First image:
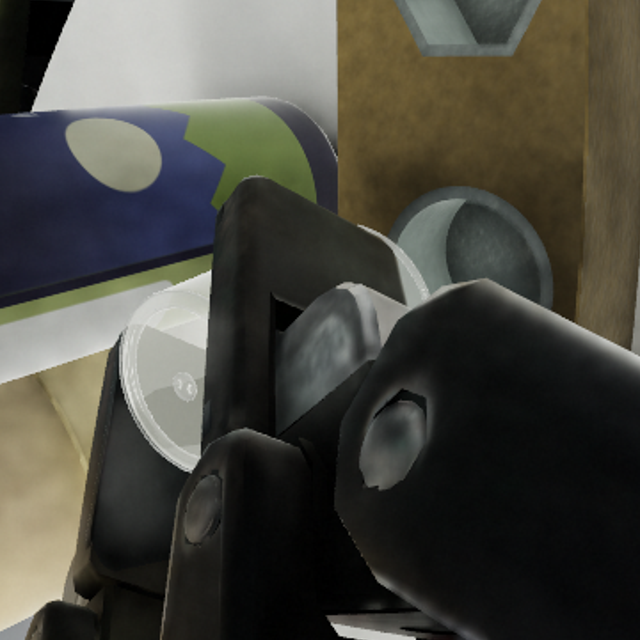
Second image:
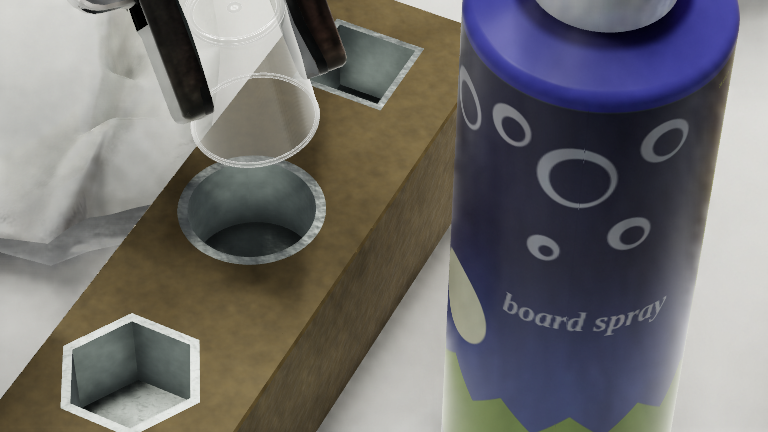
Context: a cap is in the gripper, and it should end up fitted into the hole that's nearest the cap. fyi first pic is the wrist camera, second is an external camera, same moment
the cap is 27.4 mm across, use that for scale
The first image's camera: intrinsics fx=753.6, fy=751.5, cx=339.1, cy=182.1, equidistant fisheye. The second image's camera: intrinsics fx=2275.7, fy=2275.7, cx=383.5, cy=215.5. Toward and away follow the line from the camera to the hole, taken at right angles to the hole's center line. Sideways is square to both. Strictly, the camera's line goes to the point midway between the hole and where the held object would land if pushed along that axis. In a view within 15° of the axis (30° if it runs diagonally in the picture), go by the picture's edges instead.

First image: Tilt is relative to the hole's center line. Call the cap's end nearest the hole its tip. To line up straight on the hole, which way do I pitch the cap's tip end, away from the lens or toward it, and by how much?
Toward the lens, 5.6°
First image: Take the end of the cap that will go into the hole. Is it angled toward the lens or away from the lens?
Away from the lens
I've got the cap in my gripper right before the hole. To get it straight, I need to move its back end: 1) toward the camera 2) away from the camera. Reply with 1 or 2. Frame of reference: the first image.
2
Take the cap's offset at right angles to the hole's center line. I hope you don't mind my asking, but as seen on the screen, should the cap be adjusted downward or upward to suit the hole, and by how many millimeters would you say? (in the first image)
Downward, 2 mm
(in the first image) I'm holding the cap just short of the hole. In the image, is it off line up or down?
up
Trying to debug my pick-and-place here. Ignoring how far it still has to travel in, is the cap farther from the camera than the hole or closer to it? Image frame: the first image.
Farther
